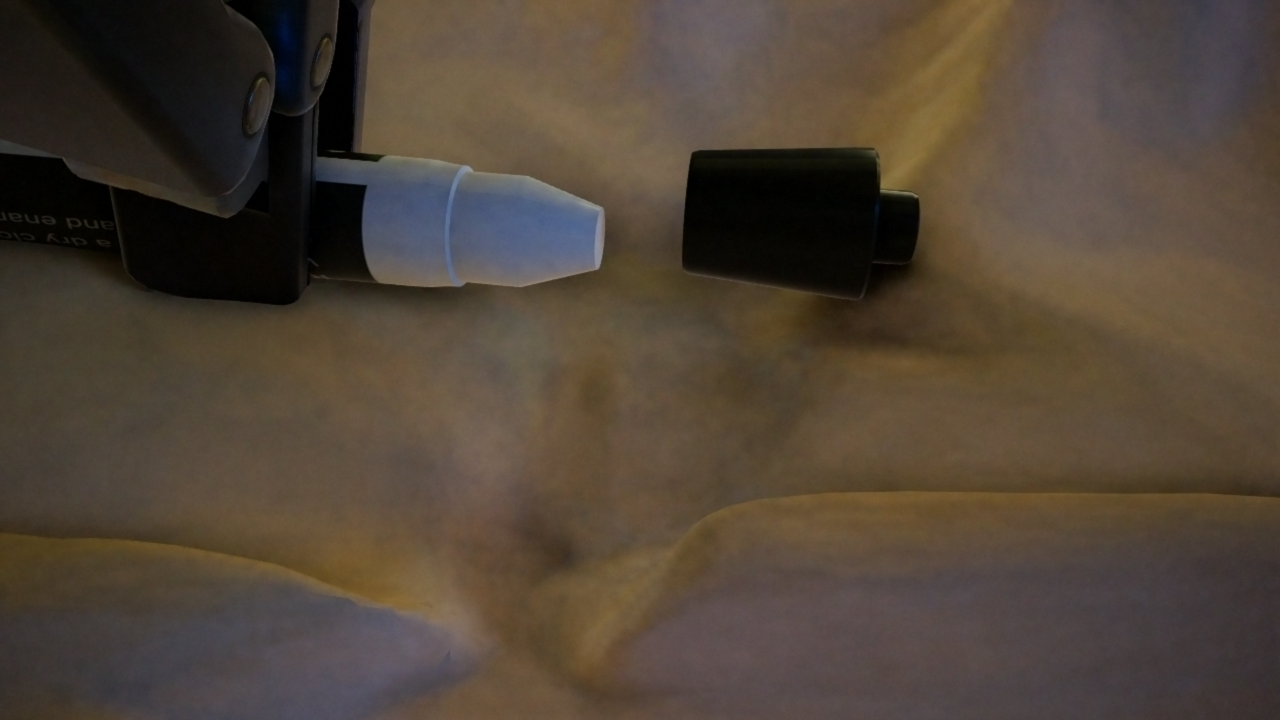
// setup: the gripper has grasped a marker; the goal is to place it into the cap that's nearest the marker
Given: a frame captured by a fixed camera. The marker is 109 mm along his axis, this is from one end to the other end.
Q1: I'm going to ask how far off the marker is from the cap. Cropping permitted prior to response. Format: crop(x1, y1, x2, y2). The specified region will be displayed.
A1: crop(280, 20, 780, 520)
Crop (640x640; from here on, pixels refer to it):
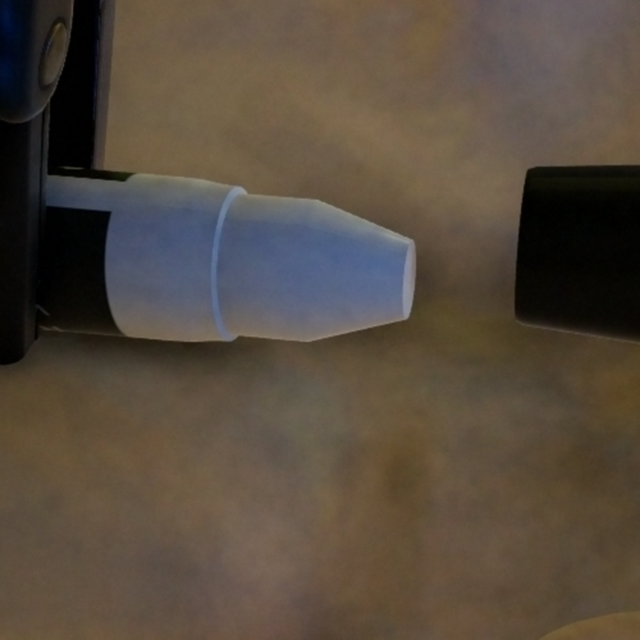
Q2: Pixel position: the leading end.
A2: (409, 279)
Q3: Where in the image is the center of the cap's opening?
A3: (522, 246)
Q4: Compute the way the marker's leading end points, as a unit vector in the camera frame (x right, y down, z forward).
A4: [0.99, 0.10, -0.10]
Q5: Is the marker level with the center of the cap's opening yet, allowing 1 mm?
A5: No
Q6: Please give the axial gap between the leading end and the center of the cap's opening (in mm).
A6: 11.0 mm
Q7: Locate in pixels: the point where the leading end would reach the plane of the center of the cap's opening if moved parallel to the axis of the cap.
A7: (517, 287)
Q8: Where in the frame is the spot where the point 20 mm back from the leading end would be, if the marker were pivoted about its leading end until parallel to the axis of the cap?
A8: (217, 265)
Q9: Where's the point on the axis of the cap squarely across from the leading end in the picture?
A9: (415, 238)
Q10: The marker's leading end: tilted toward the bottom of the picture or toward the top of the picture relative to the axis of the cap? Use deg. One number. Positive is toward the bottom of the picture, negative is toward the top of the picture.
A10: 0.6
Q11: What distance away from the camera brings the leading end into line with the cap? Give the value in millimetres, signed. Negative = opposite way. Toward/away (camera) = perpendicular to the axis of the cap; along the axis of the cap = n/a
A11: 2.4
